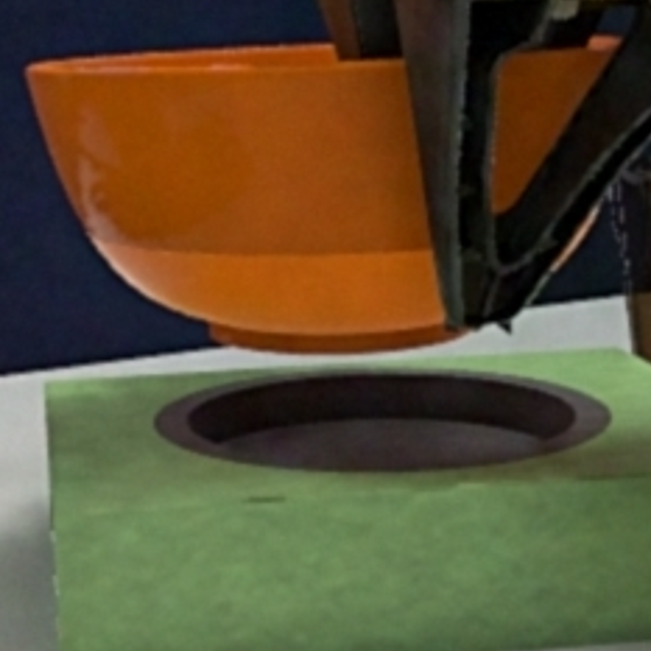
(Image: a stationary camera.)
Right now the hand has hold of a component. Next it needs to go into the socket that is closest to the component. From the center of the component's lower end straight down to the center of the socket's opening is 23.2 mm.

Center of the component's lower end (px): (341, 328)
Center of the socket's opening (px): (379, 413)
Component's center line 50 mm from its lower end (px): (333, 75)
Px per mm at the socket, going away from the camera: 1.1
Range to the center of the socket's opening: 36.0 cm
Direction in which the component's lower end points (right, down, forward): [0.04, 0.99, 0.16]
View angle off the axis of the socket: 77°
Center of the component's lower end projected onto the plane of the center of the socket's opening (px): (344, 441)
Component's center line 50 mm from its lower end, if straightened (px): (334, 74)
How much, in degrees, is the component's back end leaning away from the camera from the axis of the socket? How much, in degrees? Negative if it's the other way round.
-1
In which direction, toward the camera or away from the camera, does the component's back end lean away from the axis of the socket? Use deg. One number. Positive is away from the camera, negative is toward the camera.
-1
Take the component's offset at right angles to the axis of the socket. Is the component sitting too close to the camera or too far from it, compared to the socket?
Too close
